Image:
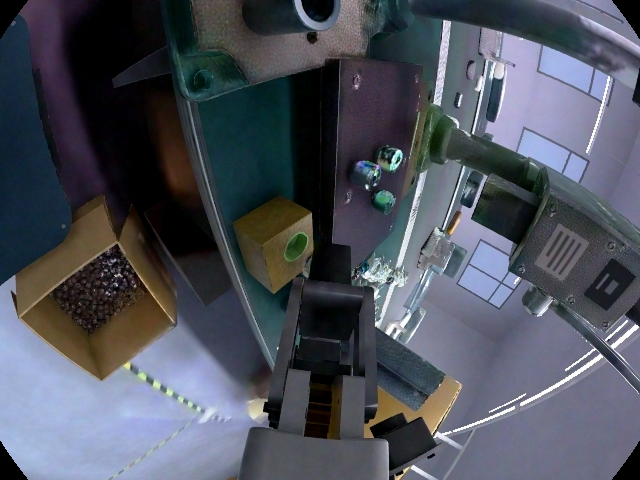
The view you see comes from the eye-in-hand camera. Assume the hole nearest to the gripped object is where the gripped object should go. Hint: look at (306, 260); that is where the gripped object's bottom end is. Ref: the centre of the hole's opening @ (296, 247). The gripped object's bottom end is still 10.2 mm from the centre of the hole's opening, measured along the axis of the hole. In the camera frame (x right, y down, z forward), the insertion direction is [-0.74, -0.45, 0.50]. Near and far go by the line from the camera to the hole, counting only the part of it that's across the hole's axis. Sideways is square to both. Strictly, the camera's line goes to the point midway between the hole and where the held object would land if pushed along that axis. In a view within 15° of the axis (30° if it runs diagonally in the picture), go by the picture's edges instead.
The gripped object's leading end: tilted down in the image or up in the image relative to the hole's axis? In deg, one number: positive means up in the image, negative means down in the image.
-2
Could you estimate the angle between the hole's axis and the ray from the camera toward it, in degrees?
57
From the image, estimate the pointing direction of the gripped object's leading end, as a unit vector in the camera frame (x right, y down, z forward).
[-0.78, -0.45, 0.44]
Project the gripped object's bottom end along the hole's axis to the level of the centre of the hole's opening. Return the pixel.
(296, 253)
